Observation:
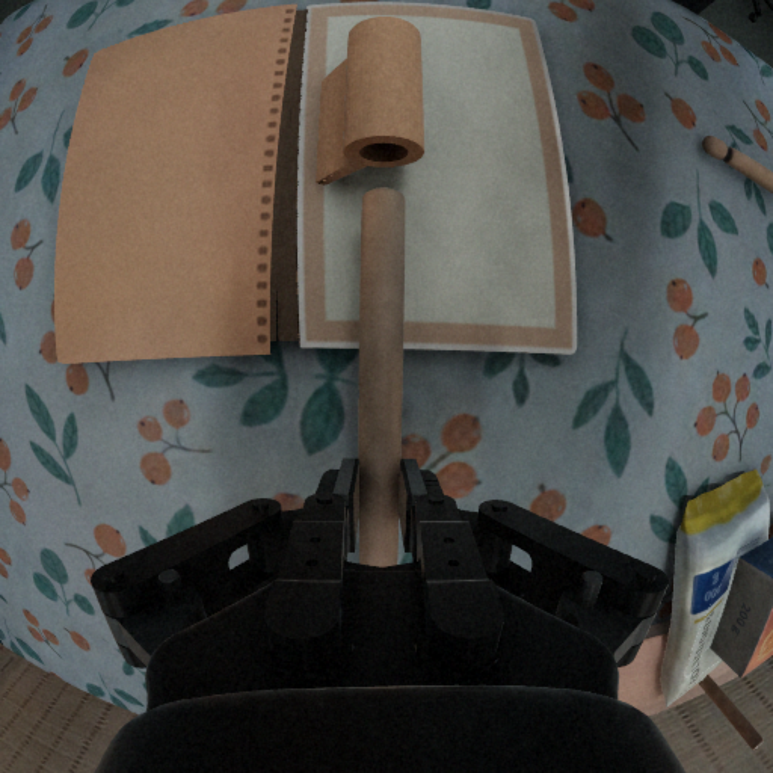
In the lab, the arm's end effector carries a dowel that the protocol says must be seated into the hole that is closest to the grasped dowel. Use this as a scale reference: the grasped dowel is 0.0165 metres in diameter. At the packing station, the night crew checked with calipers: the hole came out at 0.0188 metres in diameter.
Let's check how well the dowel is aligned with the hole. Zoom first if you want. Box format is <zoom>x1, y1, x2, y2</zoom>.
<zoom>230, 140, 460, 370</zoom>
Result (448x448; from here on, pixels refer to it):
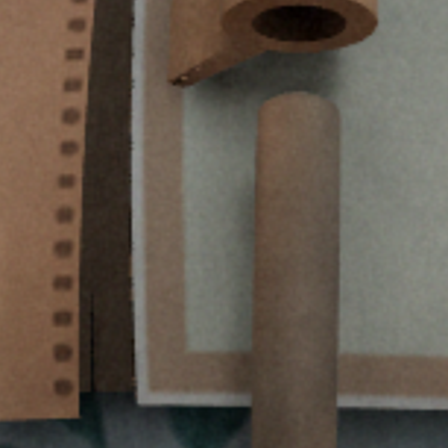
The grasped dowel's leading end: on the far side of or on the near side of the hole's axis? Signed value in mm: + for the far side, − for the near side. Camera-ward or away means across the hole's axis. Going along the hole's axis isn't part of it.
2.1
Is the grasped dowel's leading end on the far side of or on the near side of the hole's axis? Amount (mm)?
far side, 2.1 mm
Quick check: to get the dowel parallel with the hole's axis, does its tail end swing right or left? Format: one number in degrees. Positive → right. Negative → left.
1
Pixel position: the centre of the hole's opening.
(299, 24)
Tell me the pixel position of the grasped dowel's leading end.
(299, 97)
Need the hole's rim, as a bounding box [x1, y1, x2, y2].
[251, 4, 346, 42]
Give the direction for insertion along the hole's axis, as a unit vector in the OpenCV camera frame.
[0.00, -0.99, -0.17]
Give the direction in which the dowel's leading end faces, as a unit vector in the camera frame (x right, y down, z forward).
[0.02, -0.99, -0.14]
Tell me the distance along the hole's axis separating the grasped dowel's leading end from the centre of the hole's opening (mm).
15.4 mm
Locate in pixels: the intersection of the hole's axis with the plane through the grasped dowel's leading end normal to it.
(298, 93)
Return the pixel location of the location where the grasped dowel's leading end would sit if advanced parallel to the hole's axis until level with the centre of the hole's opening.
(299, 28)
